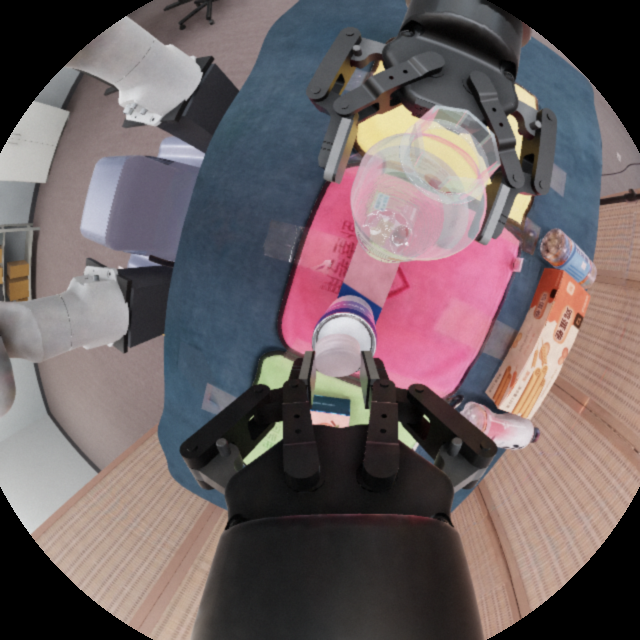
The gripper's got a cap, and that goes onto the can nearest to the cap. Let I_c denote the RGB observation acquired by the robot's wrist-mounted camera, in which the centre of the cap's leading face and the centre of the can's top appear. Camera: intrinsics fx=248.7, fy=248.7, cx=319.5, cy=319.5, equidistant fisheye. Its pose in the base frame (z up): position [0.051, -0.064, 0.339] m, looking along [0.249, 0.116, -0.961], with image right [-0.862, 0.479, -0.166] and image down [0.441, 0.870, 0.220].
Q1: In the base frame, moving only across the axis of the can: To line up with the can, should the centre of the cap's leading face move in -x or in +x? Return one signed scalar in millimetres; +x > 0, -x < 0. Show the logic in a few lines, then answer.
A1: Move right ≈ 3.8 mm, along [-0.74, 0.67, 0.00]
Move away from the camera ≈ 1.3 mm, along [0.67, 0.74, 0.00]
x: 3.8 × -0.74 + 1.3 × 0.67 = -1.9 mm
Final answer: -1.9
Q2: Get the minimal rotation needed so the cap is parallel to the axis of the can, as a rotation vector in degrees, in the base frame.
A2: [32, -9, 0]
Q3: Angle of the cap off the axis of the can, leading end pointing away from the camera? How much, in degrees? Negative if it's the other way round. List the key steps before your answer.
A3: If it were straight, the cap would be seen about 20° from end-on
It's seen about 51° from end-on
Its rear end leans 51 - 20 = 31° away from the camera, so its leading end points towards the camera
Final answer: -31
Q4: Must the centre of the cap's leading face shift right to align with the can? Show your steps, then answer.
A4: Leading end at [337, 348], can at [343, 343]
Gap along the axis ≈ 17.9 mm
Pushed straight on, it lands at [339, 341]
Its miss has a component of 4.8 px left
Scale that way ≈ 1.26 px/mm
Offset = 4.8 / 1.26 = 3.8 mm
Final answer: Yes
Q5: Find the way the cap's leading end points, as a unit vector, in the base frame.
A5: [-0.14, -0.53, -0.84]
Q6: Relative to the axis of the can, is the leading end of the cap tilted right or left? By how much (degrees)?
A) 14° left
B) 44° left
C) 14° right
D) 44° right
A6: A
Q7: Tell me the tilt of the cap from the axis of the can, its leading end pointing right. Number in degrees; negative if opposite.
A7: -14
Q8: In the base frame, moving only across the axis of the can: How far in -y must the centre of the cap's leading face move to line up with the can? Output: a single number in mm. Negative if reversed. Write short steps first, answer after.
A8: Move right ≈ 3.8 mm, along [-0.74, 0.67, 0.00]
Move away from the camera ≈ 1.3 mm, along [0.67, 0.74, 0.00]
y: 3.8 × 0.67 + 1.3 × 0.74 = 3.5 mm
Final answer: -3.5
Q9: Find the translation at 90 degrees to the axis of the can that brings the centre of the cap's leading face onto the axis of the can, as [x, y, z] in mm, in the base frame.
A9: [-2.0, 3.5, 0.0]
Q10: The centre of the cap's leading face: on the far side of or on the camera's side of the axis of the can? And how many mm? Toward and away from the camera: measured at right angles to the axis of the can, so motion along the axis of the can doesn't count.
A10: Camera's side, 1.3 mm
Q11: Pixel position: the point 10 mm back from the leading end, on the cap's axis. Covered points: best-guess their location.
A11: [337, 359]
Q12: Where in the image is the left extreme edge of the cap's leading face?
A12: [314, 346]
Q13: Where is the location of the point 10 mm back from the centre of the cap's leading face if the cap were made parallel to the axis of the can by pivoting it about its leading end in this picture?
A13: [335, 353]
